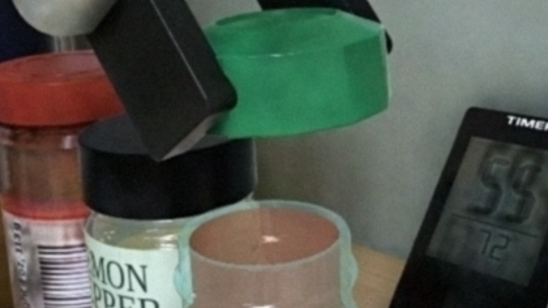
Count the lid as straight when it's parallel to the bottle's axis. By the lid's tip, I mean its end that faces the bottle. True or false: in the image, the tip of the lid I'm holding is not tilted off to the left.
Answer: True

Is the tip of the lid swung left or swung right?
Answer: It's swung right.

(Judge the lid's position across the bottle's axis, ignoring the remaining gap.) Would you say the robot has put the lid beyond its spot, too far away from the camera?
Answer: No

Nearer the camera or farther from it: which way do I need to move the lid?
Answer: Farther from it.

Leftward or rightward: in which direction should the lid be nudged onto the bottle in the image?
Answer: Leftward
